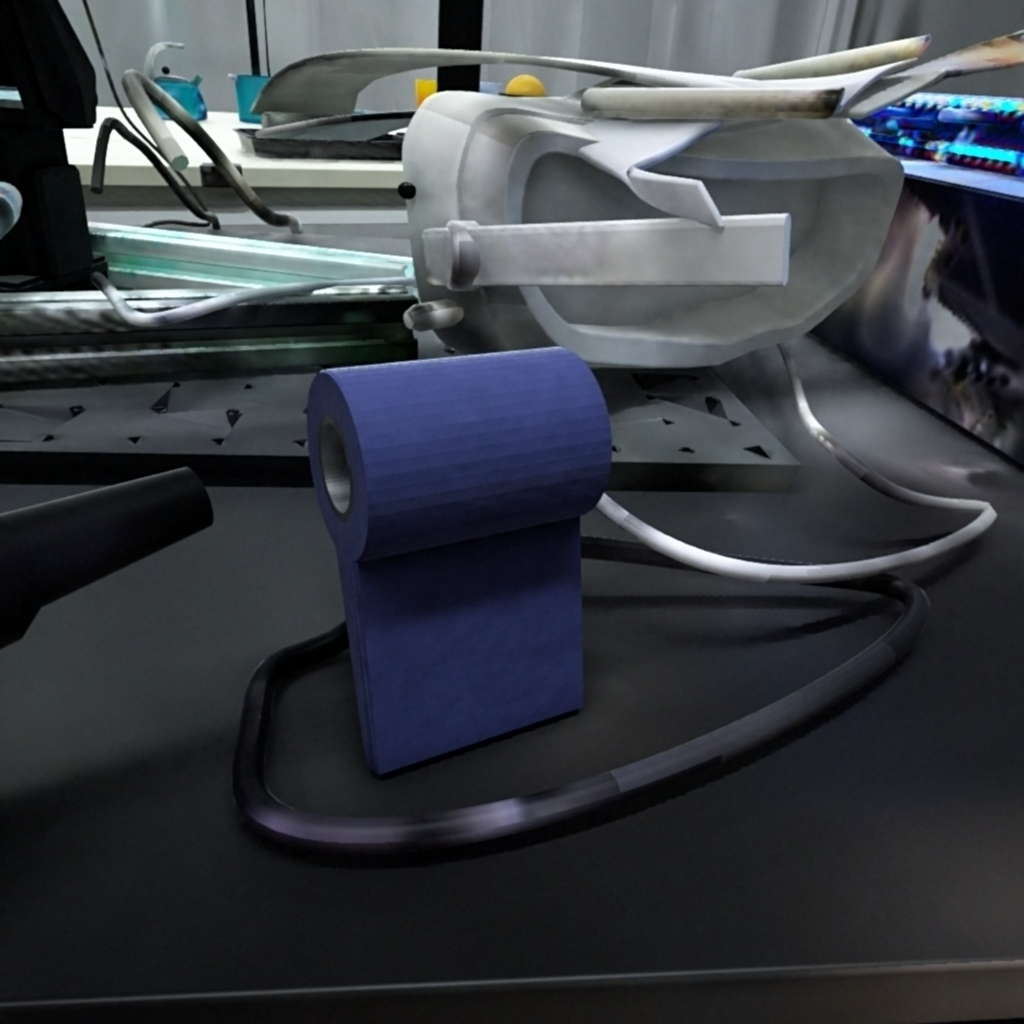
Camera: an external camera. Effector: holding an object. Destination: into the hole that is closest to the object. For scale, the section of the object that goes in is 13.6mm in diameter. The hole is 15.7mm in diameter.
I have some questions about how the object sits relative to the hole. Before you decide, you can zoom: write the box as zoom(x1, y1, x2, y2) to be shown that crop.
zoom(10, 200, 510, 700)
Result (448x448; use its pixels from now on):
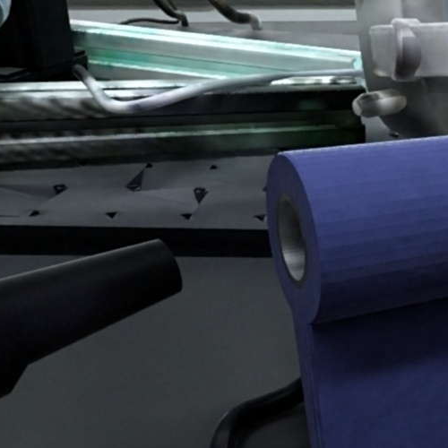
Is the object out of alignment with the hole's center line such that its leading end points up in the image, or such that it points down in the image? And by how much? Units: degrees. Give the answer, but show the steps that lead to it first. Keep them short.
Leading end at (168, 265)
10 mm back along its center line: (112, 287)
If it were straight, that would be at (106, 275)
The difference has a component of 12.2 px down in the image
At about 5.94 px/mm, that's 12.2 / 5.94 = 2.1 mm
Its tail end leans asin(2.1 / 10) = 12° that way, so its leading end points up in the image
Answer: 12° up
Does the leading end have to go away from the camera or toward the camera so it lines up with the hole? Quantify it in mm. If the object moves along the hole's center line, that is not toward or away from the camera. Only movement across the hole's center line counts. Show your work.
Leading end at (168, 265), hole at (291, 240)
Gap along the axis ≈ 23.2 mm
Pushed straight in, it lands at (296, 245)
Its miss has a component of 4.3 px toward the camera
Scale that way ≈ 1.45 px/mm
Offset = 4.3 / 1.45 = 3.0 mm
Answer: 3.0 mm away
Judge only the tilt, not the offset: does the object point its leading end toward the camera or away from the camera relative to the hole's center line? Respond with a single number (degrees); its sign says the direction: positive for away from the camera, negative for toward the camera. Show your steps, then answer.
If it were straight, the object would be seen about 83° from end-on
It's seen about 73° from end-on
Its tail end leans 83 - 73 = 10° toward the camera, so its leading end points away from the camera
Answer: 10
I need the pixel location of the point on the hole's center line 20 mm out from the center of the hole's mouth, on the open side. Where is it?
(183, 256)
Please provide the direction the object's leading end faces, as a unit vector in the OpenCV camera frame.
[0.72, -0.37, 0.59]
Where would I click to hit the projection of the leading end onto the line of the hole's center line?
(165, 259)
